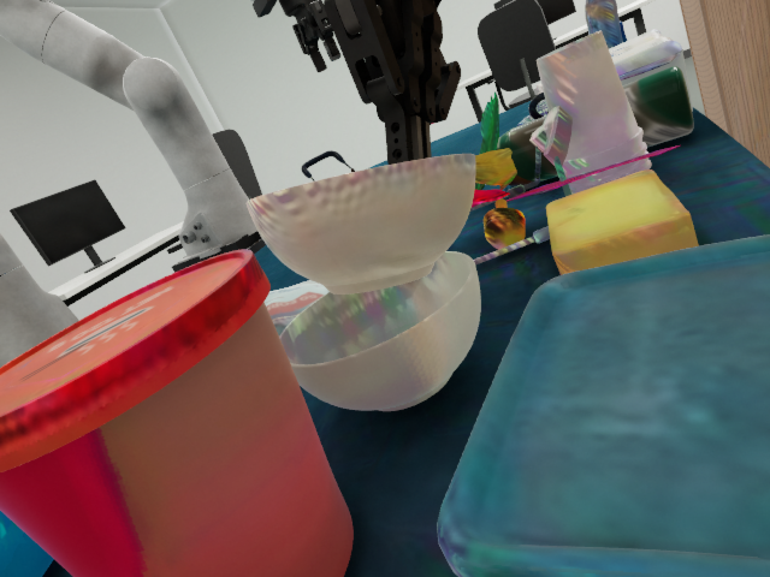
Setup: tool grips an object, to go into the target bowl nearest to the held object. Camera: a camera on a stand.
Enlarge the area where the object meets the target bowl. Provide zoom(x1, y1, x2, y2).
zoom(150, 50, 620, 520)
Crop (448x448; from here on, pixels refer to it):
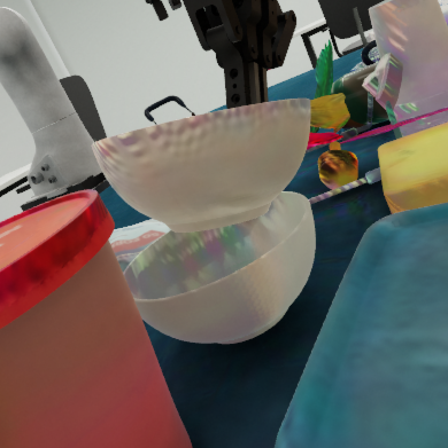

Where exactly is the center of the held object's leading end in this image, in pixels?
(220, 221)

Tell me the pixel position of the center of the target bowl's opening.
(210, 240)

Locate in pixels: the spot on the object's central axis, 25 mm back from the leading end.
(210, 178)

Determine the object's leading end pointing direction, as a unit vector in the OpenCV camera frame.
[0.22, 0.96, 0.14]

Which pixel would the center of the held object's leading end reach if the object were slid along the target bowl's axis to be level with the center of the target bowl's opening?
(226, 235)

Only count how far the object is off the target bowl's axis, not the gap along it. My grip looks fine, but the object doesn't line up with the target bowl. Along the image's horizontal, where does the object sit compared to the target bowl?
To the right of it.

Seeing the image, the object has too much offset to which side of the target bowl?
The right

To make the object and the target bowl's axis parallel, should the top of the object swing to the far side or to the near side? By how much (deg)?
9.8° to the near side

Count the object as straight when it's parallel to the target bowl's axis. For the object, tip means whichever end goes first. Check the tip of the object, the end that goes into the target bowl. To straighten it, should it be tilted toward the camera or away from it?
Away from it

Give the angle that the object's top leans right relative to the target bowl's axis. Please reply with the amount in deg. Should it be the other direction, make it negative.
12.6

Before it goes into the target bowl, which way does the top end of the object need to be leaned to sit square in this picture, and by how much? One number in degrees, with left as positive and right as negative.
12.6°

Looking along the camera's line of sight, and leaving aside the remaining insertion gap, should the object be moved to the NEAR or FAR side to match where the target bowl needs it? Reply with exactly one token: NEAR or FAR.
FAR

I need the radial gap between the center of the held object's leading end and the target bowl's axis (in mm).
10.7
